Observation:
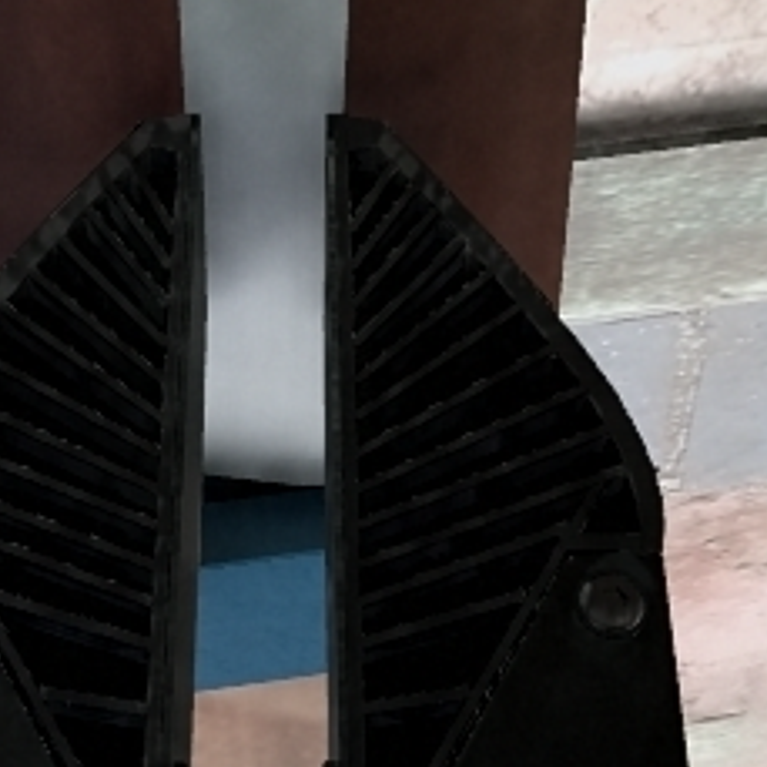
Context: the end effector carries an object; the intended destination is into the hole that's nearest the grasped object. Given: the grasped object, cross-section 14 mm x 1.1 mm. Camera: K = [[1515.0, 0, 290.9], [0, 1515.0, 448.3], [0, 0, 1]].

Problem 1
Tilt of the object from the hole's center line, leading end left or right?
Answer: left
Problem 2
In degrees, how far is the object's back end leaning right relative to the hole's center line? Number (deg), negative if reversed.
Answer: 4
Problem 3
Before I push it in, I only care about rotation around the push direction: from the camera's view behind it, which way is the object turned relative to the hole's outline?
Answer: Clockwise
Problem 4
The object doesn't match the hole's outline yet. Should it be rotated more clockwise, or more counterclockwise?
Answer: It should be rotated more counterclockwise.
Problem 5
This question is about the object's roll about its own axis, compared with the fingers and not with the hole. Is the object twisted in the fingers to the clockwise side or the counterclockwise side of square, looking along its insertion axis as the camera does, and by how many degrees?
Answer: the clockwise side, 6 degrees
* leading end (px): [265, 478]
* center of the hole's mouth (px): [266, 486]
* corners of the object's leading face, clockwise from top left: [205, 469], [327, 480], [326, 487], [203, 476]
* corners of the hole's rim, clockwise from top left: [198, 487], [331, 469], [334, 486], [200, 504]
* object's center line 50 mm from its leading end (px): [264, 112]
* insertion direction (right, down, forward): [0.06, 0.66, 0.75]
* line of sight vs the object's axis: 40 deg
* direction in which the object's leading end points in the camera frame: [-0.01, 0.66, 0.75]
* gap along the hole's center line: 2.0 mm
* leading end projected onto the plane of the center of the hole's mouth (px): [266, 489]
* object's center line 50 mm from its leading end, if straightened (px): [224, 112]
